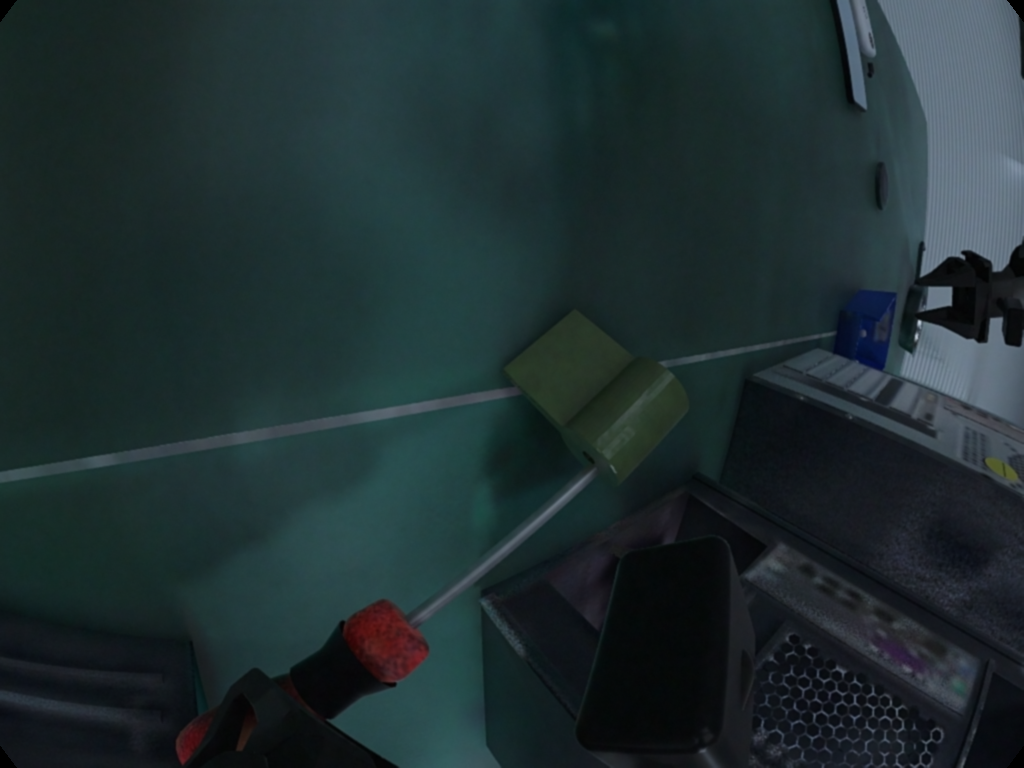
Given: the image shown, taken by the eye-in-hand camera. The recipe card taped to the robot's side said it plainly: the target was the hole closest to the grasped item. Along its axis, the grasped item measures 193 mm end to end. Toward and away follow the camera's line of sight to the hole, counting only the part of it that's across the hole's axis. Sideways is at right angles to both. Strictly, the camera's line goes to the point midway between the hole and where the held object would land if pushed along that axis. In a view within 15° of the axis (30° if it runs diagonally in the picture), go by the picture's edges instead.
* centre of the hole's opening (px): (588, 457)
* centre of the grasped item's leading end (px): (594, 468)
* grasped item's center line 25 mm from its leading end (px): (547, 511)
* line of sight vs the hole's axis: 75 degrees
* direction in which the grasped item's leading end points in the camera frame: [0.74, -0.54, 0.40]
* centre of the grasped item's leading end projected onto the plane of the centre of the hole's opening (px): (596, 466)
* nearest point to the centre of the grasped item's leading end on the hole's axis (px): (586, 459)
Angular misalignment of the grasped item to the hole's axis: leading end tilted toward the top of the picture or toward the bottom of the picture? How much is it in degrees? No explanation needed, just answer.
1 degree down
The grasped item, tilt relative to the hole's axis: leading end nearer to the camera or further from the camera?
further
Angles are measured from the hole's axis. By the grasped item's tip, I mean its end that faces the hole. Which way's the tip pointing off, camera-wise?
Away from the camera.
